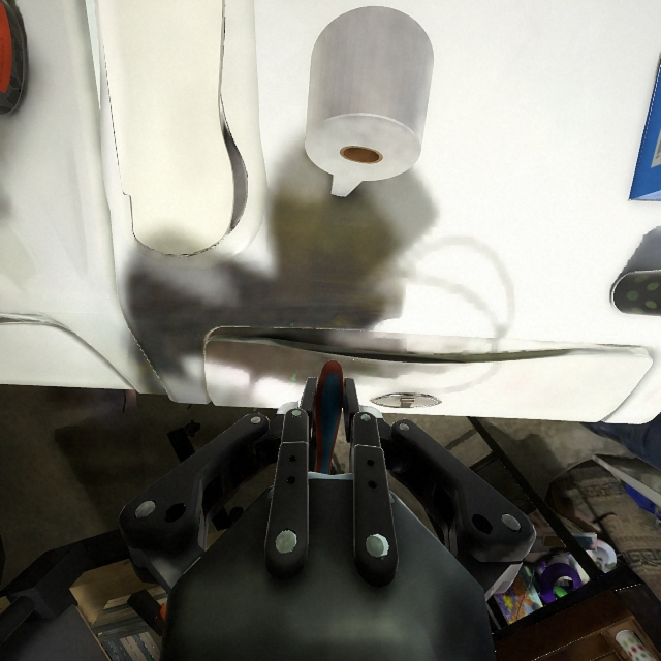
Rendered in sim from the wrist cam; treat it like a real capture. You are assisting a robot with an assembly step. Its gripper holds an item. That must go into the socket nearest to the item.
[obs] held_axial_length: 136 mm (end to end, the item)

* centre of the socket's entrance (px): x=361, y=155
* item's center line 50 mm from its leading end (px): x=326, y=432
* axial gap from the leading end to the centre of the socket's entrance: 137.7 mm
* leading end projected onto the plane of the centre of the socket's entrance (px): x=355, y=144
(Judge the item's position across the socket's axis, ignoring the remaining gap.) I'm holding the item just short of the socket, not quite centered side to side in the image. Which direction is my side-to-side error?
Leftward.
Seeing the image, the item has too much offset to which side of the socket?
The left
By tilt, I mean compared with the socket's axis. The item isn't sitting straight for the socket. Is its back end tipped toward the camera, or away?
Toward
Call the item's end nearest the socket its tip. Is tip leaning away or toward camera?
away
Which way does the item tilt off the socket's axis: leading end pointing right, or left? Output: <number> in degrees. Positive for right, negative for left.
-1
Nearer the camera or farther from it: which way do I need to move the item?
Farther from it.
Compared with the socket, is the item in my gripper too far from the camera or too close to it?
It's too close to the camera.
